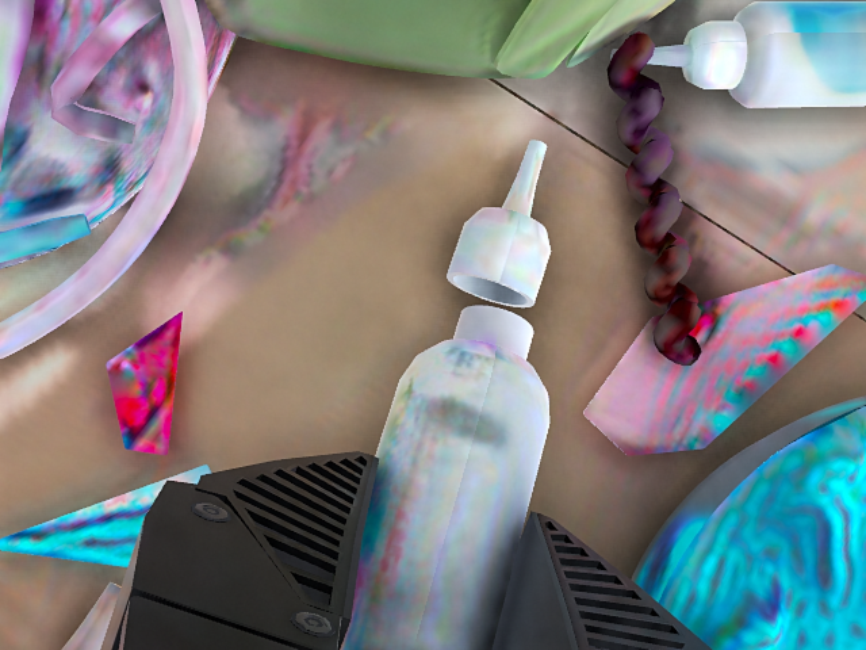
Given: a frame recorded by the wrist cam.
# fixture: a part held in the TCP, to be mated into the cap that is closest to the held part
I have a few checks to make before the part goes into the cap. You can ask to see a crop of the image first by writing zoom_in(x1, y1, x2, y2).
zoom_in(320, 190, 780, 650)
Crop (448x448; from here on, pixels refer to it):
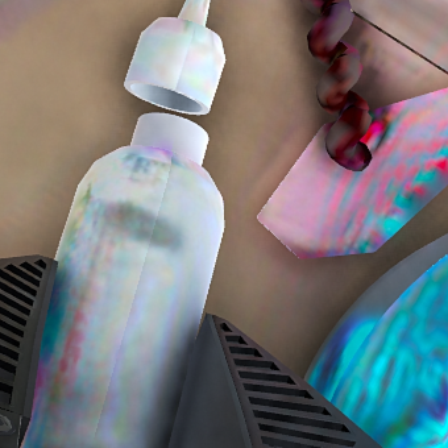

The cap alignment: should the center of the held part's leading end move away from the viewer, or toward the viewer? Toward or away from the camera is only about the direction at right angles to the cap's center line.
Away

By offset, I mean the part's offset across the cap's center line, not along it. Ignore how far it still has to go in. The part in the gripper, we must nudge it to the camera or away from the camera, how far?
Away from the camera, 7 mm.

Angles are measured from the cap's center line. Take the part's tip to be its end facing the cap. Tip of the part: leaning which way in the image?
Left

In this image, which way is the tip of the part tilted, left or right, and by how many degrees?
Left, 2 degrees

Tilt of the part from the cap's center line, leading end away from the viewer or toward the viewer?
Away

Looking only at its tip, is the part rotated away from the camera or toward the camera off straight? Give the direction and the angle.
Away from the camera, 12°

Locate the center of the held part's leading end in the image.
(172, 130)

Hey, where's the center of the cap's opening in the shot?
(166, 98)

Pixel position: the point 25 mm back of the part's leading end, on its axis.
(141, 239)

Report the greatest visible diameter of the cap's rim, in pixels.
76

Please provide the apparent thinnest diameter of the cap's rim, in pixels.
18

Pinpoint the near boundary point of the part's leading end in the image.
(177, 116)

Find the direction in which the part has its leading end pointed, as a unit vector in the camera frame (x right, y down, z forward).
[0.28, -0.88, 0.38]

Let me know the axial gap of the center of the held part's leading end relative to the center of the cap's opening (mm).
8

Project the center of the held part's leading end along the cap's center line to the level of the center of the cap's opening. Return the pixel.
(184, 95)
